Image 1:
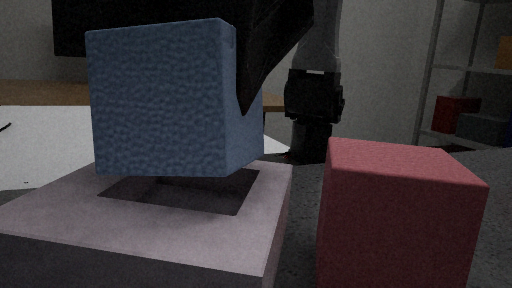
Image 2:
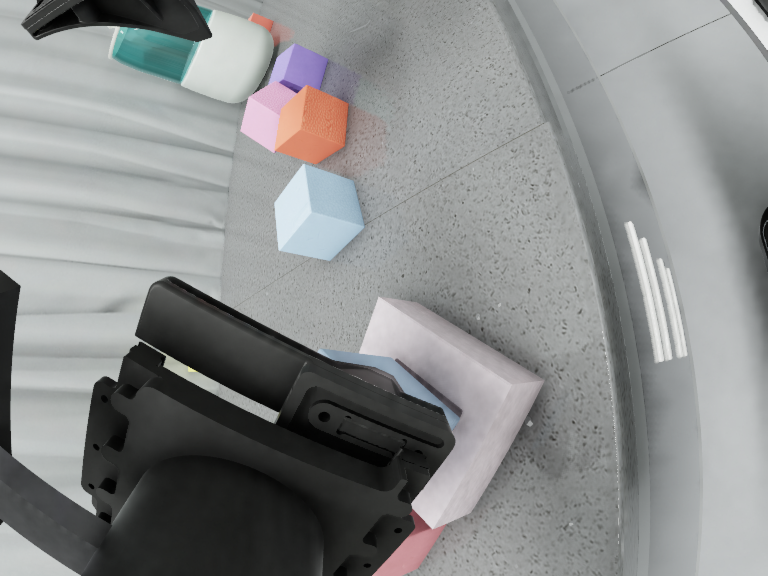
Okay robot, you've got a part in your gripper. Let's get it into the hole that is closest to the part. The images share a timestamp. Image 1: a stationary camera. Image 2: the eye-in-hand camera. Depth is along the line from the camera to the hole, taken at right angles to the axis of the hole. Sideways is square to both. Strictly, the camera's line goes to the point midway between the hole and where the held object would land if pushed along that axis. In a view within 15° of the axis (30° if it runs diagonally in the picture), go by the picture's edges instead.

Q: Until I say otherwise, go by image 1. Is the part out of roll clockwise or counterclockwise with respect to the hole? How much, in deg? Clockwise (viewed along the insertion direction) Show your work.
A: Across its leading end, its midline runs from (135, 164) to (249, 165)
Matched to the hole, that would run from (132, 165) to (250, 164)
So it's rolled about 5° clockwise
Final answer: clockwise, 5°
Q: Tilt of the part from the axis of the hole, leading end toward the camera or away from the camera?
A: toward
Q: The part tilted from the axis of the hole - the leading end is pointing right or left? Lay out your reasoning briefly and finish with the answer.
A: Leading end at (189, 164)
50 mm back along its center line: (183, 50)
If it were straight, that would be at (193, 49)
The difference has a component of 10.3 px left
At about 2.4 px/mm, that's 10.3 / 2.4 = 4.3 mm
Its tail end leans asin(4.3 / 50) = 5° that way, so its leading end points right
Final answer: right
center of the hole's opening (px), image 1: (189, 181)
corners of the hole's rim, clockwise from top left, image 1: (95, 195), (157, 157), (260, 170), (235, 216)
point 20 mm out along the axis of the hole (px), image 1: (190, 138)
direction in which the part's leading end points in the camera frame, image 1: [0.04, 0.99, 0.10]
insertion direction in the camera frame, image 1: [-0.07, 0.97, 0.24]
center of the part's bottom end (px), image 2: (399, 425)
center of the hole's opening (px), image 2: (409, 423)
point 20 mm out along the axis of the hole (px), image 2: (382, 427)
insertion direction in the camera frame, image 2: [0.75, 0.13, 0.64]
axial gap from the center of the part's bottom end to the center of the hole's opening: 7.9 mm
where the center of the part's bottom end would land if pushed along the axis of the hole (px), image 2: (409, 423)
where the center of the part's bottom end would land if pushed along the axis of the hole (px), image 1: (189, 181)
